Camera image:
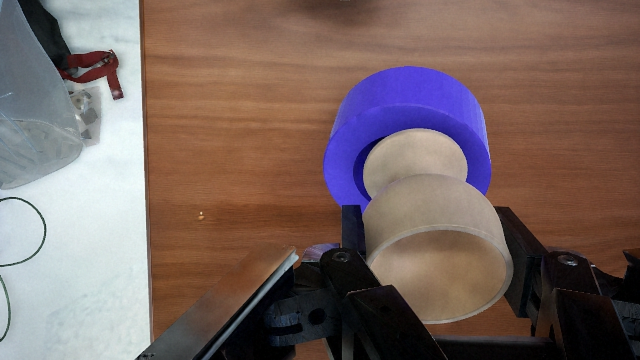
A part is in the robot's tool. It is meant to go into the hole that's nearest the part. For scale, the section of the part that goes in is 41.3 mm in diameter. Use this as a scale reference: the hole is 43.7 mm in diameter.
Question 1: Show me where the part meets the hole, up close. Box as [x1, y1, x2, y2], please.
[280, 40, 600, 360]
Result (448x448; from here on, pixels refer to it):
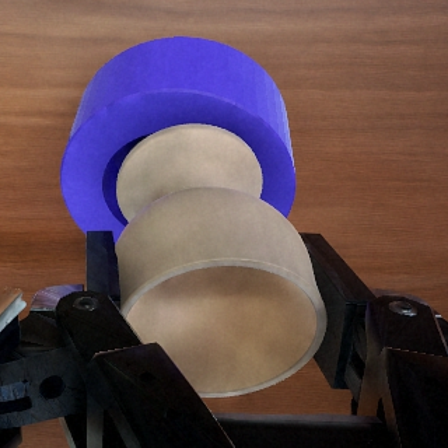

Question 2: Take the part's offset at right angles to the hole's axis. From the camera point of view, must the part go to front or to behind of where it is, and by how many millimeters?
To behind, 7.1 mm

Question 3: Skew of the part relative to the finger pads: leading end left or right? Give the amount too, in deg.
0 degrees

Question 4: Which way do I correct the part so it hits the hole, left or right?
left

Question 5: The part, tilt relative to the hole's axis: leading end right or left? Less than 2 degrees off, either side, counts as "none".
Left

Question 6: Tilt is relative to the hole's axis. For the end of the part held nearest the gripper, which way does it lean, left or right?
right

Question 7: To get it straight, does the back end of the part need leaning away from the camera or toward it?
Away from the camera

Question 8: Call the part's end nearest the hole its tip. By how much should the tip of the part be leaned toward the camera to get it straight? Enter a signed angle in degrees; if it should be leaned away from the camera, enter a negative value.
2°

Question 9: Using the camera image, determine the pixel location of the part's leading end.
(187, 182)

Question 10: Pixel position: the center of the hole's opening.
(173, 191)

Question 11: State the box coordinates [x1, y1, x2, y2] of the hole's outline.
[102, 131, 247, 243]

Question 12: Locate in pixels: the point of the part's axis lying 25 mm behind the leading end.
(198, 238)

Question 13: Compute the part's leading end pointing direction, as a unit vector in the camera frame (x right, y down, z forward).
[0.04, -0.61, 0.79]

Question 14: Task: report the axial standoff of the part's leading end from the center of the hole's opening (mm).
4.3

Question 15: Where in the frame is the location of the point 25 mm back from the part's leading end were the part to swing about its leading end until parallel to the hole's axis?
(183, 240)

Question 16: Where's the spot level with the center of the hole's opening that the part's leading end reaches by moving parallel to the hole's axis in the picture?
(187, 173)
